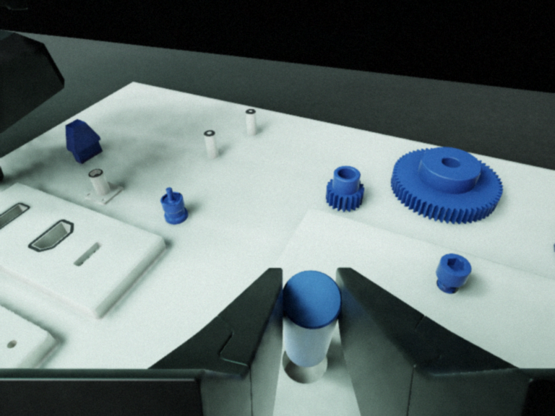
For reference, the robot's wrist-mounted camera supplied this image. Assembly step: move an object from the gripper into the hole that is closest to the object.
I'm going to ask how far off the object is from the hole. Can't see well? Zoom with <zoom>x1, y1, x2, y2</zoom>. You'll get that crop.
<zoom>200, 196, 420, 416</zoom>
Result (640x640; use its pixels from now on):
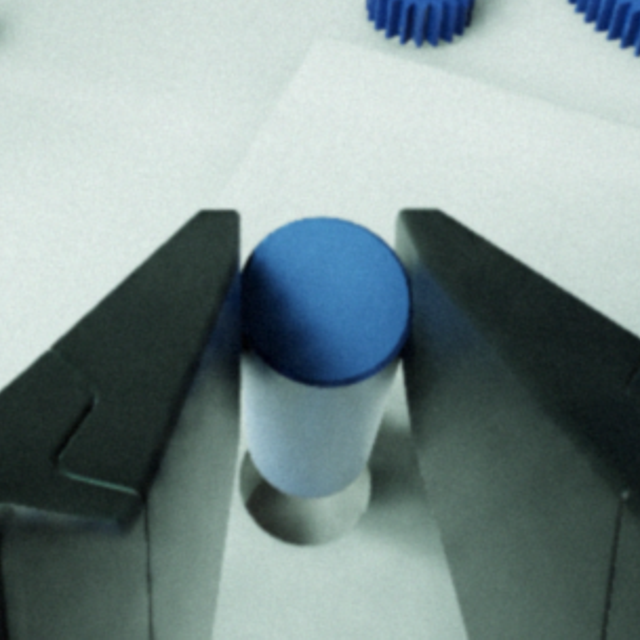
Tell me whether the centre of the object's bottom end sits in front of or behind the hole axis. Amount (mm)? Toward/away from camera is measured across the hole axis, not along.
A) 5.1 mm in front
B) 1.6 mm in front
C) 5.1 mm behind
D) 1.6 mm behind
D
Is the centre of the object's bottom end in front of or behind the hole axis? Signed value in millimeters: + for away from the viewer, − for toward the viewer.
+1.6
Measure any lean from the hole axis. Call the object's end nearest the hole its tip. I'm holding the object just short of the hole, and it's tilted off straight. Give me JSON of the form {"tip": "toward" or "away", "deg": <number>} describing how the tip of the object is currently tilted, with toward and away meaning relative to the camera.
{"tip": "away", "deg": 14}
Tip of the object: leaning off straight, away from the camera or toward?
Away
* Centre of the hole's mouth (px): (304, 479)
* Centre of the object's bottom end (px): (309, 433)
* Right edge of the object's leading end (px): (372, 438)
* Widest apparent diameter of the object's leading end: 130 px
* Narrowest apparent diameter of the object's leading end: 124 px
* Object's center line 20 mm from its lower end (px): (314, 388)
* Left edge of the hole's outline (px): (239, 474)
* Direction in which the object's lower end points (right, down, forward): [0.03, 0.55, 0.83]
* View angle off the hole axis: 26°
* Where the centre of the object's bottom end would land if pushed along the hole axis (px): (307, 467)
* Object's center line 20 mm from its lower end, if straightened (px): (313, 346)
